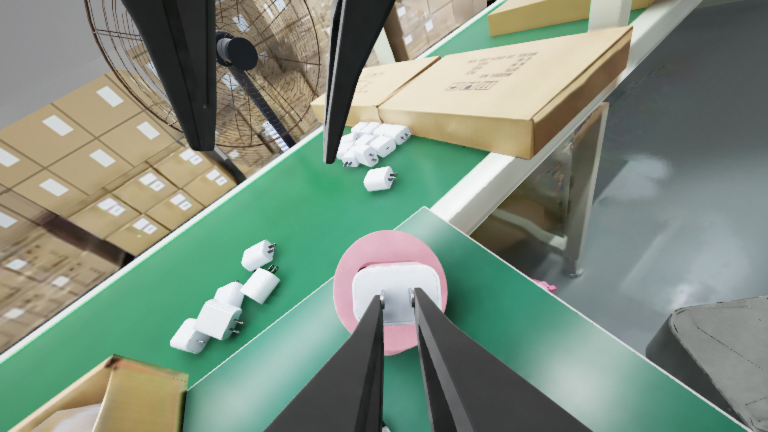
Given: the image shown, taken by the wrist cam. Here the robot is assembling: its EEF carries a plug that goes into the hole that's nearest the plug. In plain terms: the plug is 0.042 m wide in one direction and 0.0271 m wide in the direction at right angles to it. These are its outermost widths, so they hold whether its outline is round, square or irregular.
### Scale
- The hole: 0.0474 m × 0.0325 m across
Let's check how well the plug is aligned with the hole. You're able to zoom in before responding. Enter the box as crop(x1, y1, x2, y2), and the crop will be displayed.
crop(310, 220, 470, 380)
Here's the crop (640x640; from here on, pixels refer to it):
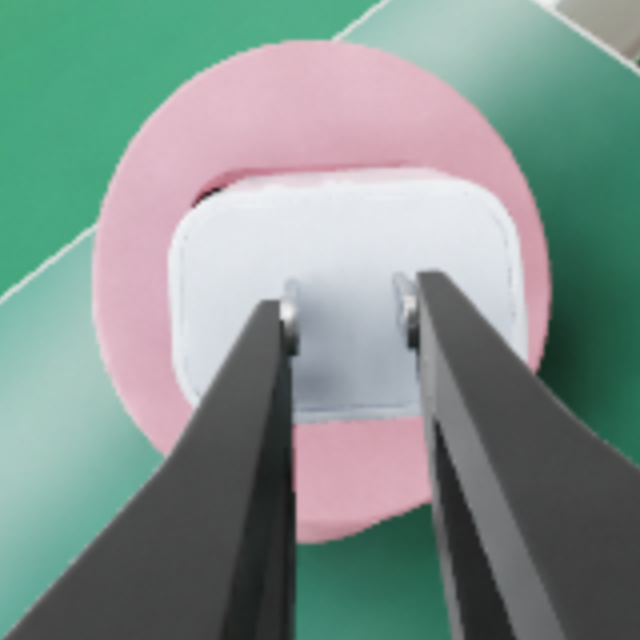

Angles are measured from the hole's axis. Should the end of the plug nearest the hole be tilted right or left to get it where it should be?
left

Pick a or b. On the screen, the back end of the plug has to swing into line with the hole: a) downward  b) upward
b

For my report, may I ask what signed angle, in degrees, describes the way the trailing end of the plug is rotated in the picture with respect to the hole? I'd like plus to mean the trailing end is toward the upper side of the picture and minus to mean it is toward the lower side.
-13°

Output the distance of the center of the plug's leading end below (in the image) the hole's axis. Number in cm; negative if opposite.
-0.02
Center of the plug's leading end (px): [340, 257]
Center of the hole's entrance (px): [331, 262]
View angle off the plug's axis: 7 deg
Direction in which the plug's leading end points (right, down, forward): [0.03, 0.14, 0.99]
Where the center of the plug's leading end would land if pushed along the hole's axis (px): [331, 261]
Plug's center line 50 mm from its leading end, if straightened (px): [442, 210]
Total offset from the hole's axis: 0.02 cm
